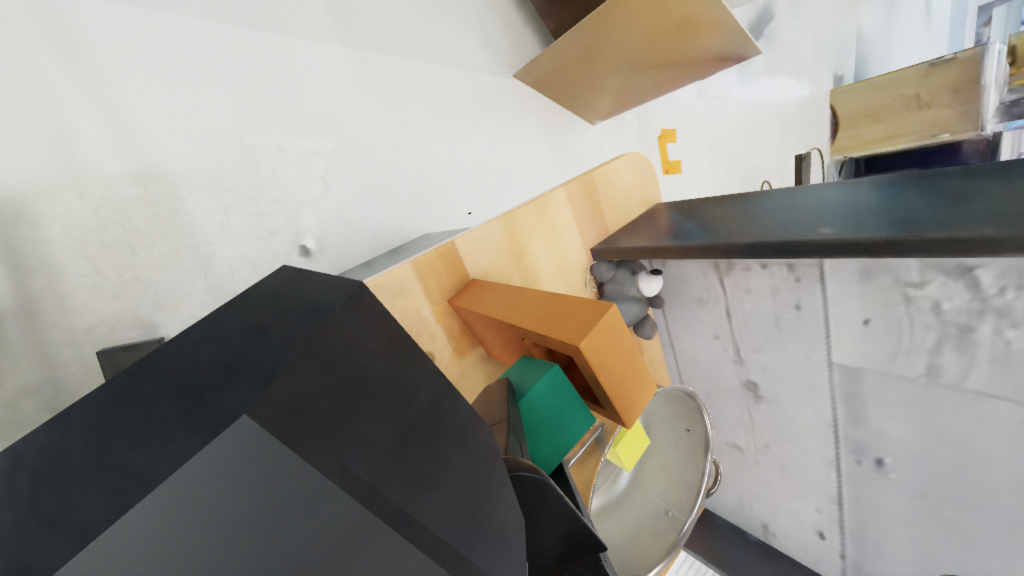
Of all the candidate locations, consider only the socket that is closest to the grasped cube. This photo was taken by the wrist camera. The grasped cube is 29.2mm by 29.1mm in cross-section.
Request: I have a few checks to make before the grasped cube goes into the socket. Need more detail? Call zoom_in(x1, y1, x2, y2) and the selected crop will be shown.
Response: zoom_in(500, 320, 640, 460)
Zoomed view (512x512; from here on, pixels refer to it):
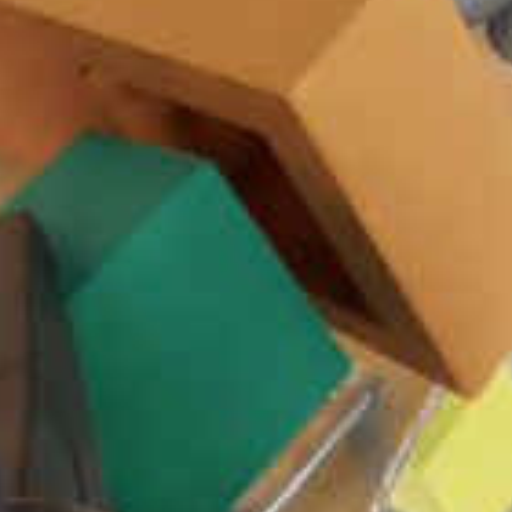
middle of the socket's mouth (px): [225, 191]
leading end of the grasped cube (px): [212, 237]
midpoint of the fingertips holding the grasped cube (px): [56, 323]
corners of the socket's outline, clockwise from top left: [78, 64], [263, 134], [385, 330], [196, 234]
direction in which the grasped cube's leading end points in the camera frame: [0.72, -0.59, 0.36]
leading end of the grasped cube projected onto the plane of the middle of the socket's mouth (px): [228, 217]
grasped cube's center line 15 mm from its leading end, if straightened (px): [127, 339]
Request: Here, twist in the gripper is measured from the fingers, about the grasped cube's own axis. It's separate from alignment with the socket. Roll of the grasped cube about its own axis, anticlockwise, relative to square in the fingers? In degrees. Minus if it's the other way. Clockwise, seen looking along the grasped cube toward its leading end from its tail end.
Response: 10
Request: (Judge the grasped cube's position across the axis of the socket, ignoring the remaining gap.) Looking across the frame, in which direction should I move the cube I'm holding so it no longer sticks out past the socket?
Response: To the left.
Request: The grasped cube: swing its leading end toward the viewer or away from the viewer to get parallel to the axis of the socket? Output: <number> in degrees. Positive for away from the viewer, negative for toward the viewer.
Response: -1
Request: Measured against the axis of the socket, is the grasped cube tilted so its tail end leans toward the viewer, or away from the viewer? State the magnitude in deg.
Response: 1 deg toward
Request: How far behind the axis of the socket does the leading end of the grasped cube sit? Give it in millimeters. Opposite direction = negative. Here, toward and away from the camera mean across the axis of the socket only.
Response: 6.7
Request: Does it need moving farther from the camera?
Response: No.
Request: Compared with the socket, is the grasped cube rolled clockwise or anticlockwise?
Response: anticlockwise
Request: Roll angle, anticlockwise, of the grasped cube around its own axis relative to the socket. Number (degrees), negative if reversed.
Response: 13
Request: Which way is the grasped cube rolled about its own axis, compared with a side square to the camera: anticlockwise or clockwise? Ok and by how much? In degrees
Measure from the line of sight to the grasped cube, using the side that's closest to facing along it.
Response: 30 deg clockwise
